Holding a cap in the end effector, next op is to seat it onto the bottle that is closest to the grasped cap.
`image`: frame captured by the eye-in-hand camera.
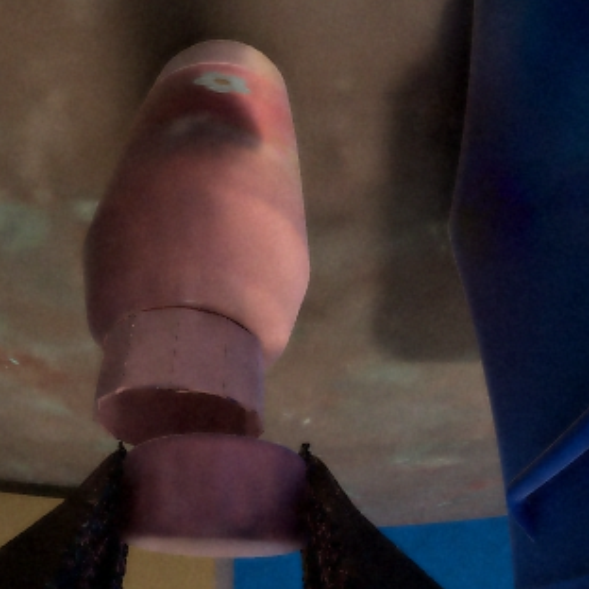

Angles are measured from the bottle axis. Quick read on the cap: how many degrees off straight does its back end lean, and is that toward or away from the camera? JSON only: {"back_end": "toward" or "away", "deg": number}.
{"back_end": "away", "deg": 2}
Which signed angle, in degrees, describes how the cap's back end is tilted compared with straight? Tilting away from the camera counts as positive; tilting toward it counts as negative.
+2°
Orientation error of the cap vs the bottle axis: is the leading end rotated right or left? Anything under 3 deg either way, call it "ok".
ok
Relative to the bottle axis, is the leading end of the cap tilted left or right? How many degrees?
1 deg left
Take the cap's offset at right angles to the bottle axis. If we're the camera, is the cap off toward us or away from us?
away from us
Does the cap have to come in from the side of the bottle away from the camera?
Yes
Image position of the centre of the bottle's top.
(176,426)
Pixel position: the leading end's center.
(215,462)
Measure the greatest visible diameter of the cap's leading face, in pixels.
178
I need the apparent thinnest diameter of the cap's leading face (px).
54
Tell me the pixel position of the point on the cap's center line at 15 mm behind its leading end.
(213,512)
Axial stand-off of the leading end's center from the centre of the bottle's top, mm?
5.2 mm
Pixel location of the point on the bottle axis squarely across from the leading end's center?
(174,443)
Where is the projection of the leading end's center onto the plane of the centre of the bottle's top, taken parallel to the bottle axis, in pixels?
(216,446)
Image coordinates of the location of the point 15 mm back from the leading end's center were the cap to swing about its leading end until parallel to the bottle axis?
(213,512)
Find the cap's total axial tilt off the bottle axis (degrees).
2
